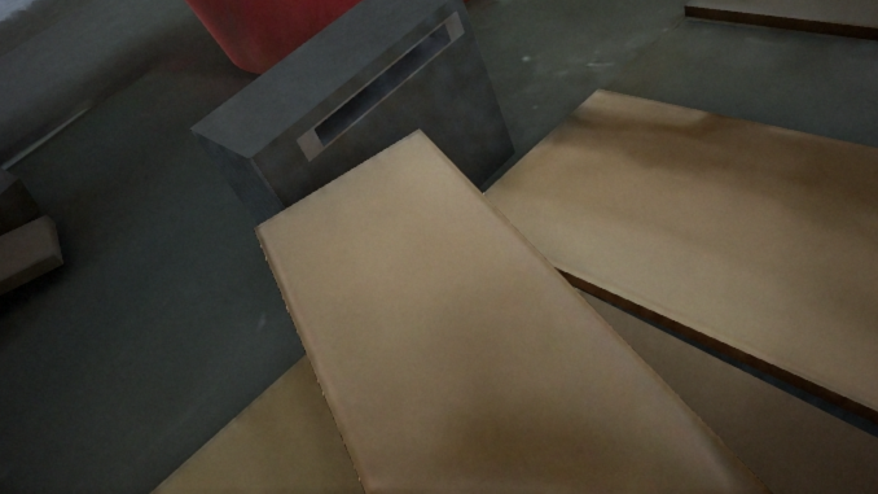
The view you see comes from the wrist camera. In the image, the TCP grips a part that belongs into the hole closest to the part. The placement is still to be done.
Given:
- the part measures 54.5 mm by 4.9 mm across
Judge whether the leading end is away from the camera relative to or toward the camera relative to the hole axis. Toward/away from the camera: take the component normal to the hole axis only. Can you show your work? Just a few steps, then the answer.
Leading end at [341, 183], hole at [386, 82]
Gap along the axis ≈ 11.3 mm
Pushed straight in, it lands at [319, 172]
Its miss has a component of 33.2 px toward the camera
Scale that way ≈ 2.68 px/mm
Offset = 33.2 / 2.68 = 12.4 mm
Answer: toward

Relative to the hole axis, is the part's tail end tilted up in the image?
no

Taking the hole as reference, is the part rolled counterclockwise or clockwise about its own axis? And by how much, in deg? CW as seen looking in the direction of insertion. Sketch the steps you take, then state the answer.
Across its leading end, its midline runs from [257, 233] to [422, 134]
Matched to the hole, that would run from [256, 232] to [422, 135]
So it's rolled about 1° counterclockwise
Answer: counterclockwise, 1°

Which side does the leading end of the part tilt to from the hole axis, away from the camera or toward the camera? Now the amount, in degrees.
away, 11°

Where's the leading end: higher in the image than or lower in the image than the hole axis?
lower

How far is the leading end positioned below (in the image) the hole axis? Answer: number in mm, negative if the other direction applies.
+32.3

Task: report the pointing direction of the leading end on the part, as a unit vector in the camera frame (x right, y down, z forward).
[-0.42, -0.50, 0.76]

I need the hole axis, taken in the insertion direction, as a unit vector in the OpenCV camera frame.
[-0.67, -0.30, 0.68]

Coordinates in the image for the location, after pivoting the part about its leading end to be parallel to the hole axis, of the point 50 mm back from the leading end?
[461, 239]
